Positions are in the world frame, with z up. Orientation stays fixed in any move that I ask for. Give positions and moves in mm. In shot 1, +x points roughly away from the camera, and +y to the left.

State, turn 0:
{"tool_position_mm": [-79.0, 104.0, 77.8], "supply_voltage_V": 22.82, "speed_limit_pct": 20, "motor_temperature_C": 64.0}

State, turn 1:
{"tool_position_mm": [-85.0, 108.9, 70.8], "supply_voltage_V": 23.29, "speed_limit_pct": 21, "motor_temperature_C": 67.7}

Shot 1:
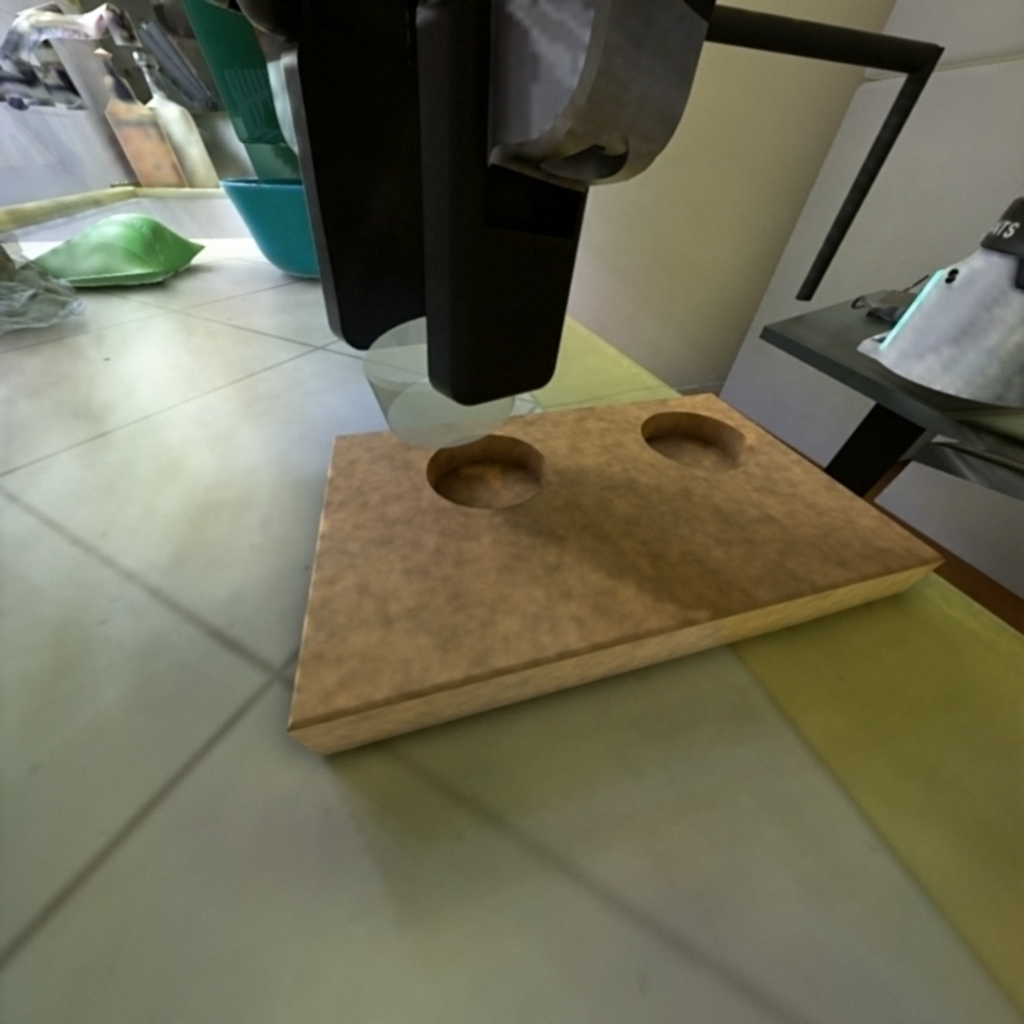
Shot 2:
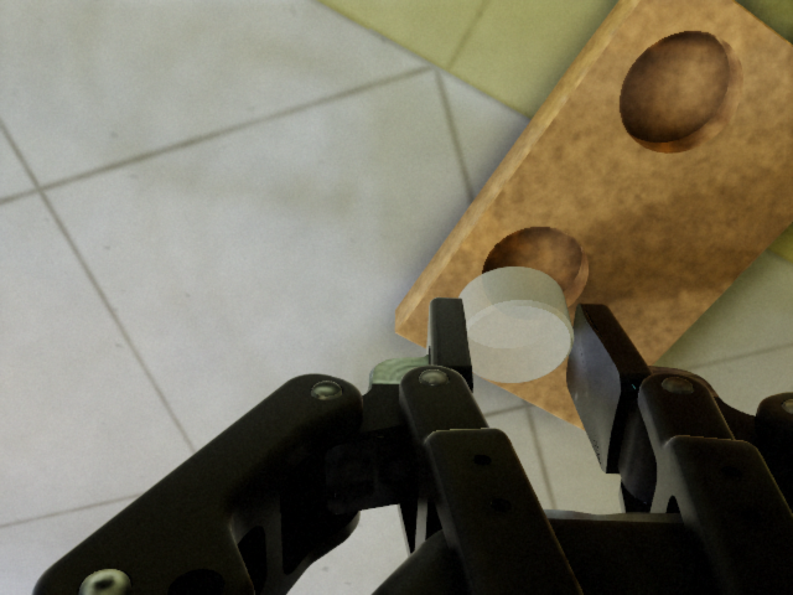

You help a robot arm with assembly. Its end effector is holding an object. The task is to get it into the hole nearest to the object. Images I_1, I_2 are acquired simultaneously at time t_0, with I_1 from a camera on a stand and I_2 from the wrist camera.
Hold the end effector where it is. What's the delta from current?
[0.0, 0.0, 0.0]
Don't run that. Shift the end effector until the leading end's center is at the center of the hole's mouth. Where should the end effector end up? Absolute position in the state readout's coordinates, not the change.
[-88.6, 101.3, 57.6]
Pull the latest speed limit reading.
21%
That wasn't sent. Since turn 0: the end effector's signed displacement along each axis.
[-6.0, 4.9, -7.0]
